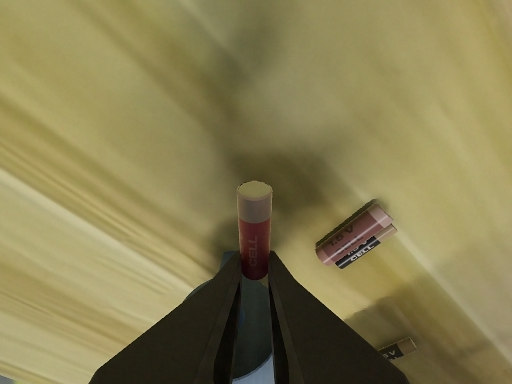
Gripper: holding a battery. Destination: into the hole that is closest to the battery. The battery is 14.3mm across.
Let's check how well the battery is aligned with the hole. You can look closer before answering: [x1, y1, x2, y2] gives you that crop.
[120, 150, 350, 380]
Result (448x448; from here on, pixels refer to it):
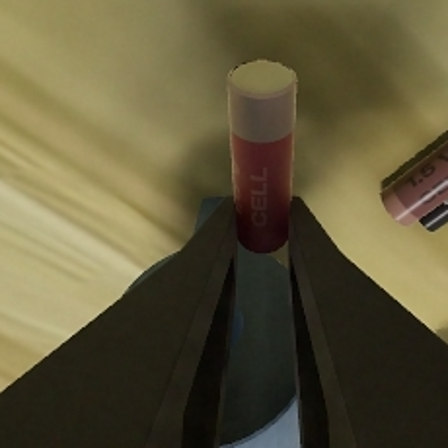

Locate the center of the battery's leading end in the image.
(262, 234)

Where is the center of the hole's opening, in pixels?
(211, 324)

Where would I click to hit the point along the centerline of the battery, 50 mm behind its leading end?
(262, 77)

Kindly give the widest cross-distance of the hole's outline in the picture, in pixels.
67 px

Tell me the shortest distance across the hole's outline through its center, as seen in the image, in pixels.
59 px

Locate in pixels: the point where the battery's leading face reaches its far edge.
(260, 213)

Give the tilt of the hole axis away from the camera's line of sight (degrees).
34°

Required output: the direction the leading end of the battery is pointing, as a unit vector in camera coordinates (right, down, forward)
[0.00, 0.84, 0.54]

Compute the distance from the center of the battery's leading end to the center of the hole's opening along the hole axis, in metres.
0.0188 m

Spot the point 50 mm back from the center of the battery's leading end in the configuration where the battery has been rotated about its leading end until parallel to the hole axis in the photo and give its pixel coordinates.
(261, 65)

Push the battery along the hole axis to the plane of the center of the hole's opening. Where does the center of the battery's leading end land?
(263, 281)

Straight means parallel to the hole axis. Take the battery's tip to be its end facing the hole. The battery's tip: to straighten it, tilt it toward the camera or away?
Toward, by 6°.

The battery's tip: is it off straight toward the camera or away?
Away, by 6°.

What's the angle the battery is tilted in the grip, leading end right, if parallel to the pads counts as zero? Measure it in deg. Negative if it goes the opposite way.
0

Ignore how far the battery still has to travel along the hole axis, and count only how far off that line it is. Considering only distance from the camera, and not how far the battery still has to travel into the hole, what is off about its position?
It is too far from the camera

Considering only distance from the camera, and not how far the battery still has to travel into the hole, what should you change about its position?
Move it closer to the camera

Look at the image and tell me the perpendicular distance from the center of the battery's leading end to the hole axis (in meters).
0.0187 m
